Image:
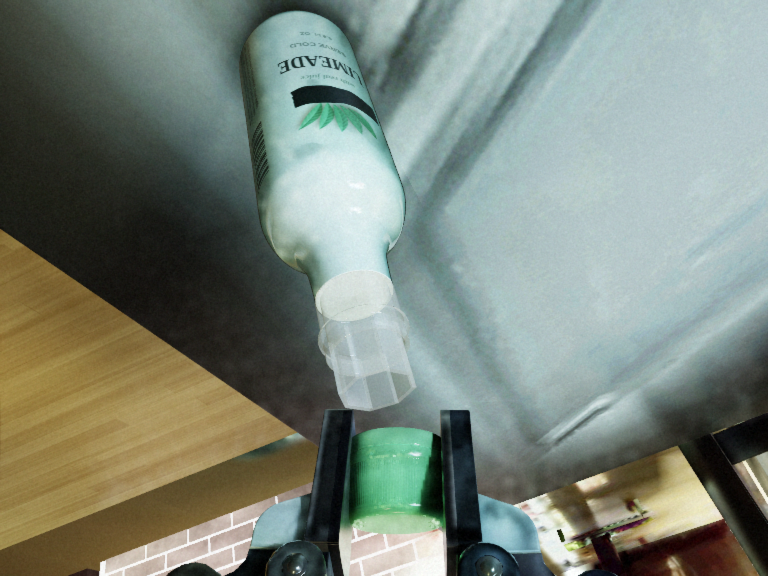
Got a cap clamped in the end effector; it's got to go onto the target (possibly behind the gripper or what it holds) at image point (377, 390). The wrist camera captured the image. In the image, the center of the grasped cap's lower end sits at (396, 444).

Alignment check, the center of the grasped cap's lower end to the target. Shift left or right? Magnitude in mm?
1 mm left
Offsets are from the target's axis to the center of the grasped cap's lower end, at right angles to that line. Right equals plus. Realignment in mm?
-1 mm
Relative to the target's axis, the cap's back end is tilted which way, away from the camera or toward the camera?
away
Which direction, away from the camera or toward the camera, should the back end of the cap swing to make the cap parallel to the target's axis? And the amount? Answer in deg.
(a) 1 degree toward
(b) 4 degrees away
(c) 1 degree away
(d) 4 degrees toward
d
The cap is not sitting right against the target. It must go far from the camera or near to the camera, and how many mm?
Near to the camera, by 9 mm.
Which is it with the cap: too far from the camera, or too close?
Too far from the camera, 9 mm.
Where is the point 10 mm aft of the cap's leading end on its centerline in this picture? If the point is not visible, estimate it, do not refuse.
(396, 483)
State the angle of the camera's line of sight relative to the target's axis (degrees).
61
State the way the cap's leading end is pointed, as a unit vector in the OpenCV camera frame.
[0.00, -0.83, 0.55]
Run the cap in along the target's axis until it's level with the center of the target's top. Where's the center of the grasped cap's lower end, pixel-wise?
(386, 405)
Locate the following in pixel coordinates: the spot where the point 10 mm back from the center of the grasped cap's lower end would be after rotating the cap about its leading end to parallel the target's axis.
(405, 481)
